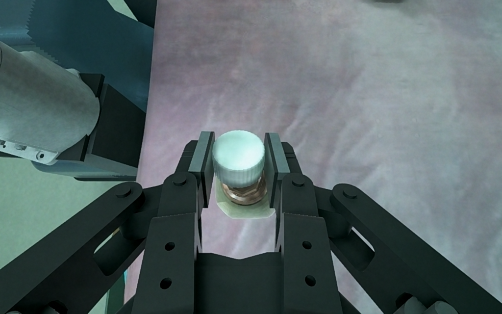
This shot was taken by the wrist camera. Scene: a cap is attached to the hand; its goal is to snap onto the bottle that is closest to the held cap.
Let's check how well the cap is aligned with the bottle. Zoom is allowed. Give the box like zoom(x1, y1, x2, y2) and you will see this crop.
zoom(170, 140, 270, 240)
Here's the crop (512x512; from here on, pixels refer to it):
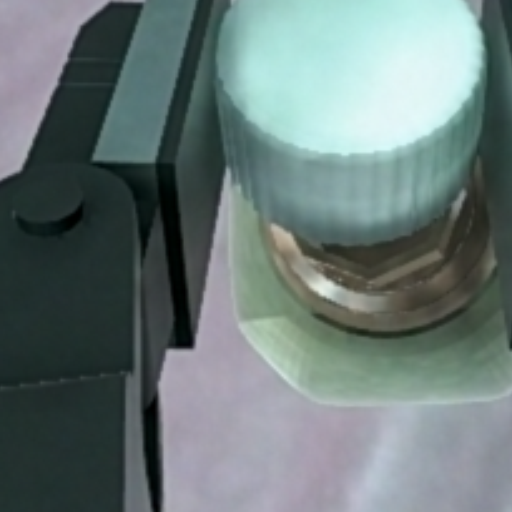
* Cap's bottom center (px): (352,136)
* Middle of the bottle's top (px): (367,184)
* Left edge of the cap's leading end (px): (225,130)
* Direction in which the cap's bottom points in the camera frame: [-0.03, 0.62, 0.79]

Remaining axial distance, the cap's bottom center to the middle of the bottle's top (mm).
Can't tell exactly from nearly end-on: about 5 to 20 mm. A side view would help.
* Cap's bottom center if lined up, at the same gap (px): (352,166)
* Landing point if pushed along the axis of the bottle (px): (366,157)

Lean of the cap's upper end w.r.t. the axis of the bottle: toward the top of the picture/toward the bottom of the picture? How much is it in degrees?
24.9° up

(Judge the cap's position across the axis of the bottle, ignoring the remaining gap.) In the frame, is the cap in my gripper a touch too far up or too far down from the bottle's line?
up

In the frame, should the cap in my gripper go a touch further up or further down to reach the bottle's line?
down
